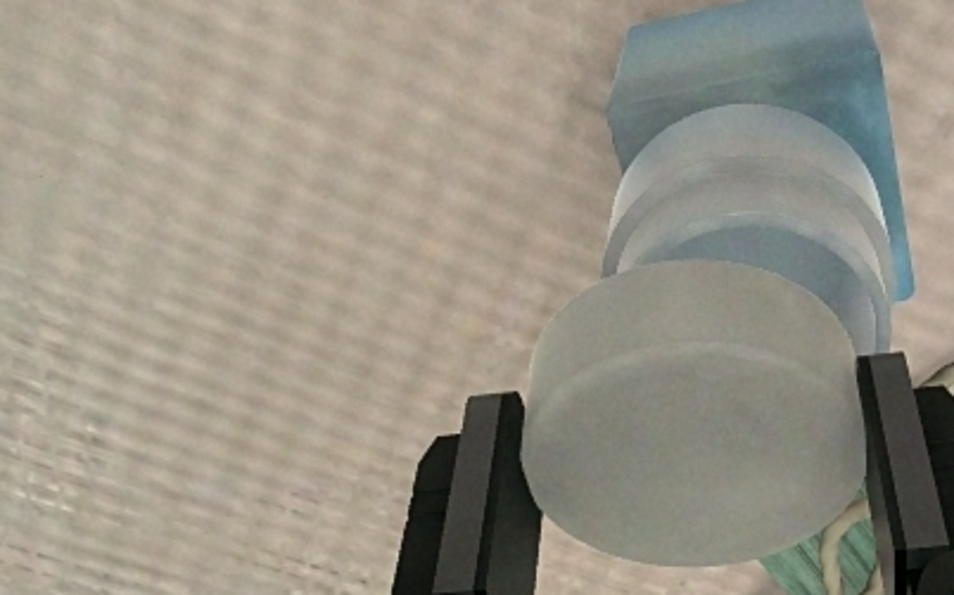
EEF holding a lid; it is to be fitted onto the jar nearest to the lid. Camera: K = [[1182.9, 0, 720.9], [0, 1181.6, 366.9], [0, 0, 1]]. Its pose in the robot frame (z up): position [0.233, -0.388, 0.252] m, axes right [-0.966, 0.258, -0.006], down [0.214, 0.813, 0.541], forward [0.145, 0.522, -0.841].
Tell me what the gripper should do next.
Swing the lid's rear end 2° to the left and 13° nearer to the camera, pivoting on its leading end. Shift the lid 8.7 mm to the right and 2.7 mm nearer to the camera. Then guide it straight on.
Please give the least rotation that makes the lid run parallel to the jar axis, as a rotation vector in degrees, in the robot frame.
[13, -1, 0]
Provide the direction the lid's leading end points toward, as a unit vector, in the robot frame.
[-0.02, -0.23, -0.97]
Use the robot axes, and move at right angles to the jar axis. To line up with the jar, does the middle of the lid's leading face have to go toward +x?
no
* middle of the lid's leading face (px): (693, 379)
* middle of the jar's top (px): (749, 342)
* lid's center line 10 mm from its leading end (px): (694, 428)
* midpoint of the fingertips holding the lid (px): (693, 435)
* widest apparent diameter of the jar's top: 285 px
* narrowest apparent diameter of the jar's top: 238 px
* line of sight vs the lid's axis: 46°
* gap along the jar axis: 6.9 mm
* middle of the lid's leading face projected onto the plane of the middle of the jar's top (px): (694, 356)
